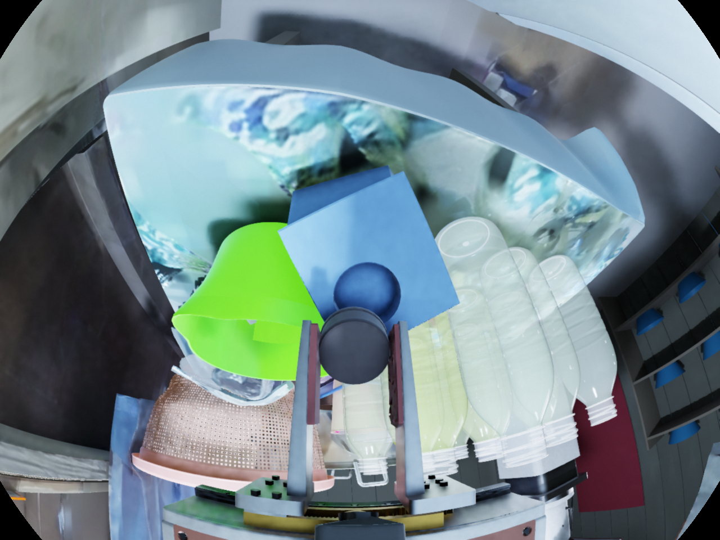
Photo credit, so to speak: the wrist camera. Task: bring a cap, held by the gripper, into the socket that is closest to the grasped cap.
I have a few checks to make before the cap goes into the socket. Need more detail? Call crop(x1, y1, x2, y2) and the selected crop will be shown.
crop(260, 170, 510, 420)
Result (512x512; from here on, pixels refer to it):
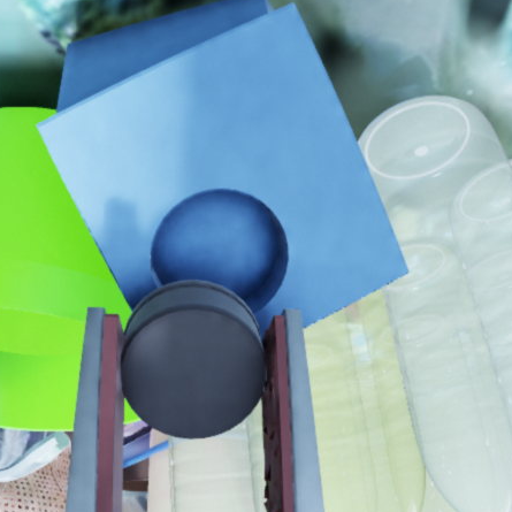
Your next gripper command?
Swing the cap's back end 3° right, pivoting on its leading end. Shift the cap 13 mm right and 17 mm closer to the camera. Then slide it straight in.
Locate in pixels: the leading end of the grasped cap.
(191, 344)
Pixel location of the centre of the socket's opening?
(220, 258)
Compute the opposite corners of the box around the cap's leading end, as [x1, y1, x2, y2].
[123, 278, 259, 404]
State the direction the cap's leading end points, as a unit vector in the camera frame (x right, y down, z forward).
[-0.04, -0.14, 0.99]
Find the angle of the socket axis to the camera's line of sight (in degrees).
15°
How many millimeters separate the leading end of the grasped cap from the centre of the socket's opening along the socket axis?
Hard to tell from nearly end-on: roughly 1 to 17 mm. A side view would settle it.
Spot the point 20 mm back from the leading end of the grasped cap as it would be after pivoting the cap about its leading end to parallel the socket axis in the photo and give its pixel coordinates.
(198, 378)
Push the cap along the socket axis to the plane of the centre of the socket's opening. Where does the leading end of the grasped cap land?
(190, 337)
